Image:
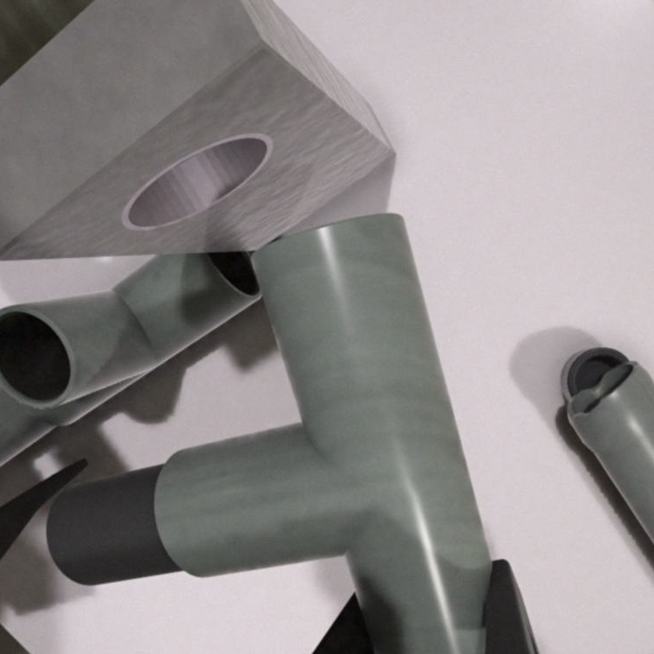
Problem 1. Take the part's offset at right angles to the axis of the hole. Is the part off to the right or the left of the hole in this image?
The right
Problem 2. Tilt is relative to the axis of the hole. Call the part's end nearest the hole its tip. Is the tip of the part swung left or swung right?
It's swung right.
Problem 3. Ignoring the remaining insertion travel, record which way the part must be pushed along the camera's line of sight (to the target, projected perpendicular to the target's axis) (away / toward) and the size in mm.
Away, 10.7 mm
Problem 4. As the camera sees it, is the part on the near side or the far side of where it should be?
the near side
